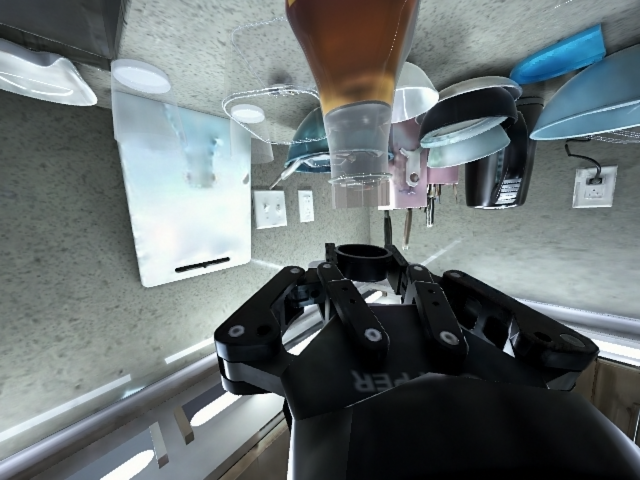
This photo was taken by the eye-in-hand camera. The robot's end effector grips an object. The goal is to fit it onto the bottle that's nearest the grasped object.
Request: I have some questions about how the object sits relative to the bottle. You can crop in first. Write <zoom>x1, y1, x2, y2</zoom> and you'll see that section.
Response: <zoom>280, 200, 380, 300</zoom>
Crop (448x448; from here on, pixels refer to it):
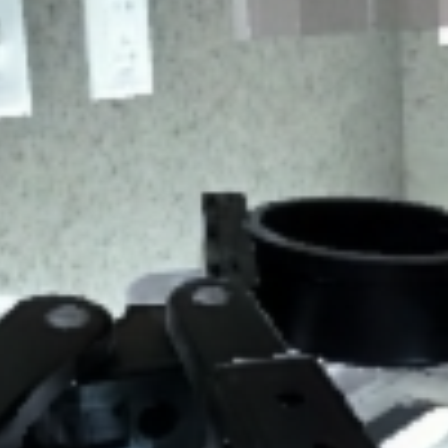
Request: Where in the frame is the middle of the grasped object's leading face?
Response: [369, 223]
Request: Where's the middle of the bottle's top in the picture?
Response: [361, 32]
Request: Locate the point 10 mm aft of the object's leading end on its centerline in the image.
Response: [365, 283]
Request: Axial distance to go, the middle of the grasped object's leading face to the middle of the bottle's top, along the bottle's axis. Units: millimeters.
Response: 30.8 mm
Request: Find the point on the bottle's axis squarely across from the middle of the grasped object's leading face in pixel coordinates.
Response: [368, 244]
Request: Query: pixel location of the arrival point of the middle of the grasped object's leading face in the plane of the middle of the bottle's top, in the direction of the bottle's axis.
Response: [363, 30]
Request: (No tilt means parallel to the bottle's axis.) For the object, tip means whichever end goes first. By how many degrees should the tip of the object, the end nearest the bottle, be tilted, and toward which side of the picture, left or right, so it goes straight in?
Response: 5° to the left
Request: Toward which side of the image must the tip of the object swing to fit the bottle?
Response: Left
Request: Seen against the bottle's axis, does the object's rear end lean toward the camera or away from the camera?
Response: away
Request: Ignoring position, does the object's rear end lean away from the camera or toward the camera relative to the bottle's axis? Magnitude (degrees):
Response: 2° away
